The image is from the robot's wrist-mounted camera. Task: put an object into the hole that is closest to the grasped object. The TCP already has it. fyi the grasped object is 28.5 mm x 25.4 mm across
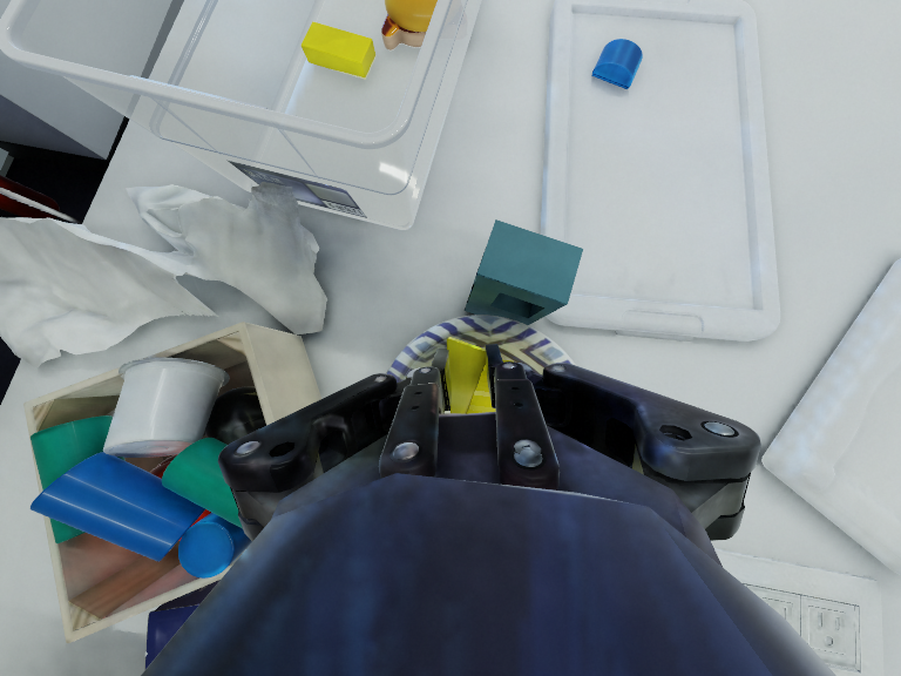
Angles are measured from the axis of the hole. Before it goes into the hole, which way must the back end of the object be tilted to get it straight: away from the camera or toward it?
The back end must be tilted 10° toward the camera.
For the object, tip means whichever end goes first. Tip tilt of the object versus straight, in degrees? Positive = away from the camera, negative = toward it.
-10°
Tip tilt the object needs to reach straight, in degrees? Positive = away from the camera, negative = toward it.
+10°
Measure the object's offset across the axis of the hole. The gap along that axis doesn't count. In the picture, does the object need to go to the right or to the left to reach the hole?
It needs to go to the right.
